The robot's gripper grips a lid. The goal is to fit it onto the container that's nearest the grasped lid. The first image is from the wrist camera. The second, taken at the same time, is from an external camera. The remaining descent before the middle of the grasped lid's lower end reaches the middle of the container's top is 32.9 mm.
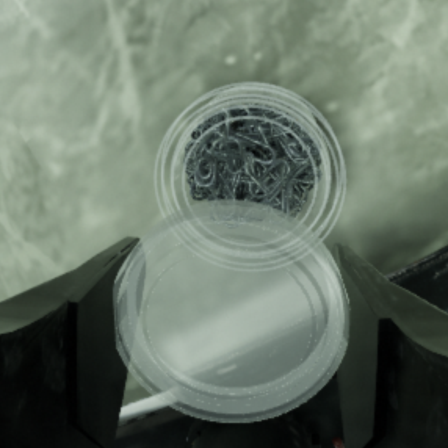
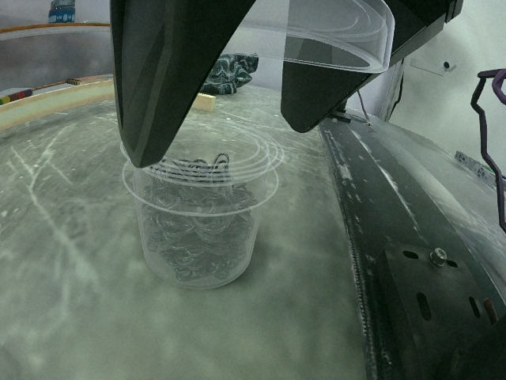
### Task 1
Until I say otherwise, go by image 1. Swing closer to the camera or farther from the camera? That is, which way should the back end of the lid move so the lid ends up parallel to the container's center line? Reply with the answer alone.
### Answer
farther
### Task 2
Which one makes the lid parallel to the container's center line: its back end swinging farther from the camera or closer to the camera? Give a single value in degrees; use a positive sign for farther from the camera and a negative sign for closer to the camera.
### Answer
4
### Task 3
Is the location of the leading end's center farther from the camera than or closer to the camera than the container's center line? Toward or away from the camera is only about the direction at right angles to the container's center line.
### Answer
farther
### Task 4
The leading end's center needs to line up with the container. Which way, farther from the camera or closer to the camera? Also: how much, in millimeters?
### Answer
closer, 24 mm
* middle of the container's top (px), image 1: [249, 184]
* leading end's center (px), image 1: [231, 308]
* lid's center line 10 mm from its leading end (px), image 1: [228, 326]
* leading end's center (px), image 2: [267, 49]
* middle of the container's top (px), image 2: [203, 137]
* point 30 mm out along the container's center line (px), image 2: [213, 53]
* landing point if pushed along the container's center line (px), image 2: [247, 164]
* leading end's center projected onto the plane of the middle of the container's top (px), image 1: [240, 255]
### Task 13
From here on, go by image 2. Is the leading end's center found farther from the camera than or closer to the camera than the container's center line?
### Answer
closer
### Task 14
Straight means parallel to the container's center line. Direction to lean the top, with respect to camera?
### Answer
Toward the camera.
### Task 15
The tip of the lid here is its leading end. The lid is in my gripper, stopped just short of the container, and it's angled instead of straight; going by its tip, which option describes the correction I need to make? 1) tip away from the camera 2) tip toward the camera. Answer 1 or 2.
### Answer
1
